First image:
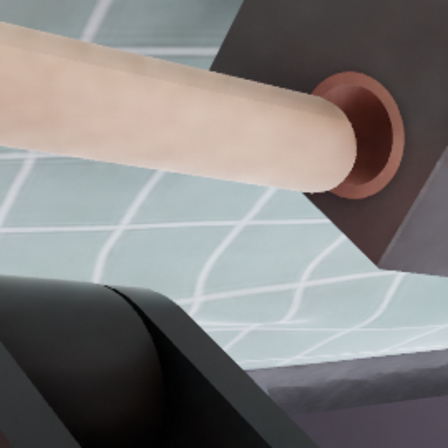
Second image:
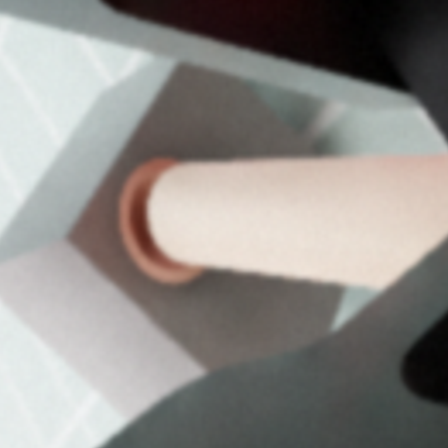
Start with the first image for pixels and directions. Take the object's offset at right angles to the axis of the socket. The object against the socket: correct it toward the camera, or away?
away
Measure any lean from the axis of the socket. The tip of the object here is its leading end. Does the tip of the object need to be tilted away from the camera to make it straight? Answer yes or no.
no
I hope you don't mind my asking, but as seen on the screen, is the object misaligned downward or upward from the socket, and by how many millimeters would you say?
Downward, 3 mm
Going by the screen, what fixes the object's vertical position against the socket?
Bring it higher
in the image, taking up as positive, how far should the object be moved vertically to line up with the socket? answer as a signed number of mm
+3 mm
